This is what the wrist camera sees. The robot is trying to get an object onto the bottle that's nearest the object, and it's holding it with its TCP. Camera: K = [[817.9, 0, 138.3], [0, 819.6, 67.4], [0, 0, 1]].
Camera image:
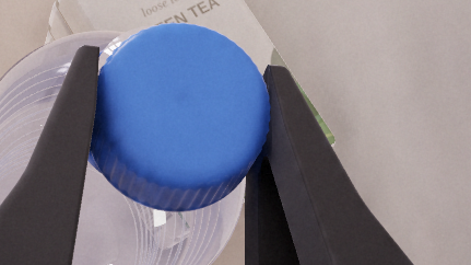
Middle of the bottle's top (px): (161, 89)
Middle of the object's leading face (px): (172, 127)
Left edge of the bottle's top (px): (91, 84)
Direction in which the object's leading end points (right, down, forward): [-0.12, 0.41, 0.91]
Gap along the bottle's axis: 5.8 mm

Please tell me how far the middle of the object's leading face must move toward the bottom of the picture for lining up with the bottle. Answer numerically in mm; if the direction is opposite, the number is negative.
-9.0

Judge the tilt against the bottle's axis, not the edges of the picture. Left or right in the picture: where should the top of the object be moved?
Right

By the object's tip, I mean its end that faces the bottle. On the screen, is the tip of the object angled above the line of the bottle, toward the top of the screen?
No
